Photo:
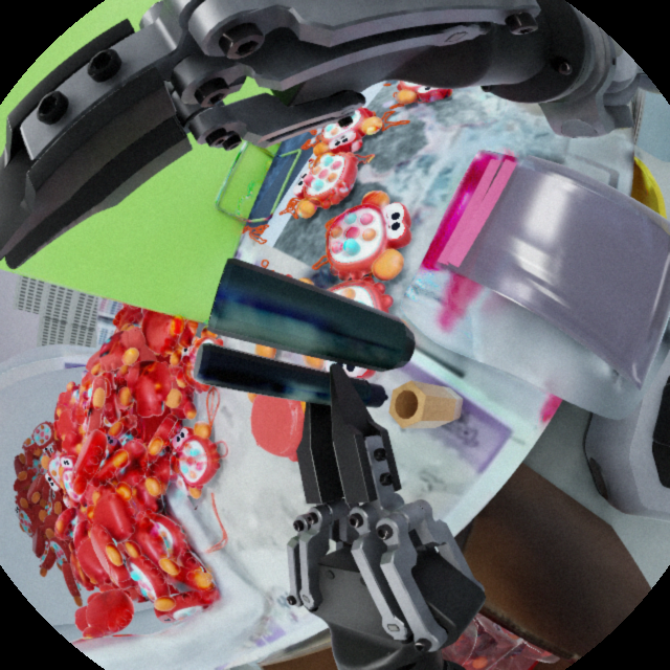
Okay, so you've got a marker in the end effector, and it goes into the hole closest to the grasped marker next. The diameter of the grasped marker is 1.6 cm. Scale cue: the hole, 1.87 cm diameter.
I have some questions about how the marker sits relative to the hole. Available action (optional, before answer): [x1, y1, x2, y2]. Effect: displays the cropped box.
[290, 320, 500, 530]
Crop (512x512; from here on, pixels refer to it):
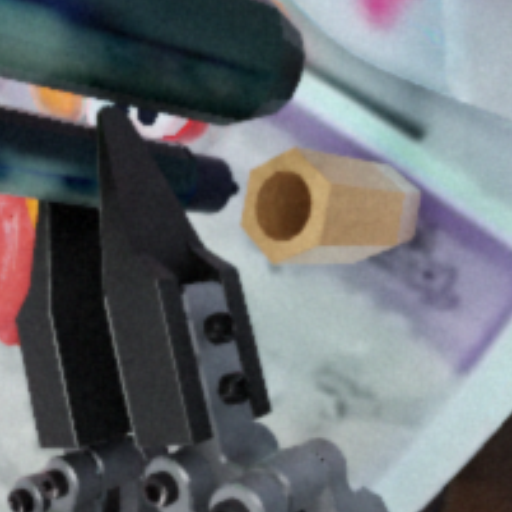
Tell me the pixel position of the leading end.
(236, 189)
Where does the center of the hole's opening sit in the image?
(282, 205)
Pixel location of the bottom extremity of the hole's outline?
(277, 241)
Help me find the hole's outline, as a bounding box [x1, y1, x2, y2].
[255, 170, 311, 241]
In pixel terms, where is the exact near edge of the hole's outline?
(311, 209)
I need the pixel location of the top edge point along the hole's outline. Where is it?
(287, 169)
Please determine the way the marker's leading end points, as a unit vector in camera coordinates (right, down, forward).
[0.77, 0.25, 0.59]
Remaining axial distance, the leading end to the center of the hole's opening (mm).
23.9 mm
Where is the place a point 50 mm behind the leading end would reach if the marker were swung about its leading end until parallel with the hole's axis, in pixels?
(53, 162)
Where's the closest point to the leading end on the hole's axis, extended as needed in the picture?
(220, 199)
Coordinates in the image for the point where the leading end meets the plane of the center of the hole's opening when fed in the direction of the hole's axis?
(298, 196)
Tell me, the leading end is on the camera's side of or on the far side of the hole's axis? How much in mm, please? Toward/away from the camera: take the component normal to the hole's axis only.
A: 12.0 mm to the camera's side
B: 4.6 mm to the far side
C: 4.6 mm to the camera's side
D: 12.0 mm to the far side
C
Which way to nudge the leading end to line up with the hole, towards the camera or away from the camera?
Away
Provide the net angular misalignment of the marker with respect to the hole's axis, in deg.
1°
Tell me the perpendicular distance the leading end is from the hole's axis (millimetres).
5.4 mm
